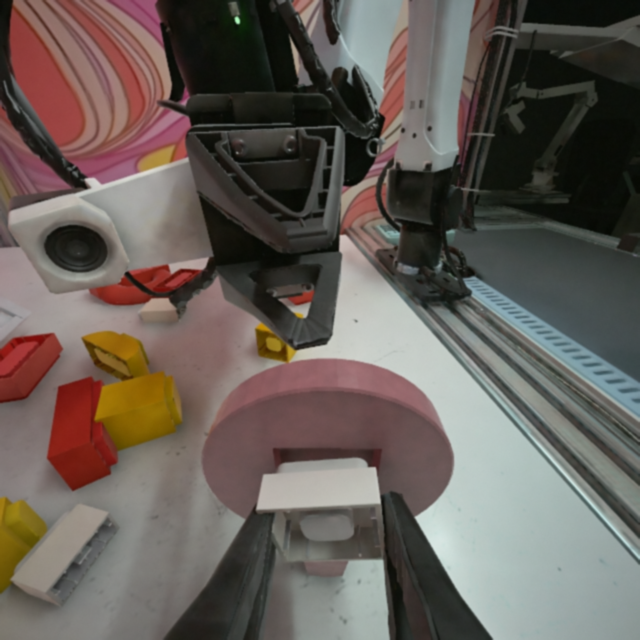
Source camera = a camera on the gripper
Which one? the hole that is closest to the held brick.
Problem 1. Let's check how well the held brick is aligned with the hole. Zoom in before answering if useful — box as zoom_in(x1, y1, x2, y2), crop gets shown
zoom_in(210, 380, 410, 580)
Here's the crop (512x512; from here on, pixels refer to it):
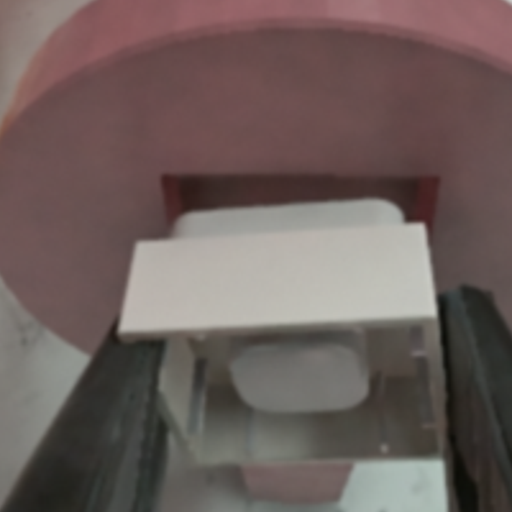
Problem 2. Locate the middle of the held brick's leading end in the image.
x=300, y=268
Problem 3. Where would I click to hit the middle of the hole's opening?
x=299, y=256
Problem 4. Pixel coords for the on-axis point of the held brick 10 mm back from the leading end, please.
x=298, y=357
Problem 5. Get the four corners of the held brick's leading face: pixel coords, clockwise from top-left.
x=167, y=210, x=400, y=194, x=418, y=320, x=216, y=330
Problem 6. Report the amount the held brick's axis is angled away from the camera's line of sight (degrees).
61°
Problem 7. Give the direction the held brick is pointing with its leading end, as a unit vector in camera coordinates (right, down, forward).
[0.03, -0.52, 0.85]
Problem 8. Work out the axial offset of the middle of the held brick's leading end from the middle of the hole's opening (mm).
3 mm
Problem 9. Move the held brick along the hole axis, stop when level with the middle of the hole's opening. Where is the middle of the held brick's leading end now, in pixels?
x=299, y=248
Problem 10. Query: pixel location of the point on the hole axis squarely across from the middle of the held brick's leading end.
x=299, y=275
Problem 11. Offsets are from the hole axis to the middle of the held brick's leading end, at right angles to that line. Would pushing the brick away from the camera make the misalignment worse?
No
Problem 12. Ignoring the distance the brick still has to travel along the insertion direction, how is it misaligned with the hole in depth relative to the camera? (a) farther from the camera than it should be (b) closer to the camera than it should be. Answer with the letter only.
b
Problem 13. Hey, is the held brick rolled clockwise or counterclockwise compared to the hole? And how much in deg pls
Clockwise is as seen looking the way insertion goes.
Counterclockwise, 9°
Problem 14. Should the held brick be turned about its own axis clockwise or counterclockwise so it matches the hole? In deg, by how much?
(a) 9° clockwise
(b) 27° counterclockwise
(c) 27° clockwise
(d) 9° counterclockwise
a
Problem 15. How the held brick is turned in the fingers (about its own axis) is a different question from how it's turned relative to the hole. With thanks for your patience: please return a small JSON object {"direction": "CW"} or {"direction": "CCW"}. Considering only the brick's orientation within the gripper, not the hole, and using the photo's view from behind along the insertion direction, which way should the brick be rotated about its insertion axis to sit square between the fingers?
{"direction": "CW"}
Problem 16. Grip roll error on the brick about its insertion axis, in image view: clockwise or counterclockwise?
counterclockwise
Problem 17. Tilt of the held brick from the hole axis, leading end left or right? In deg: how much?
Right, 1°
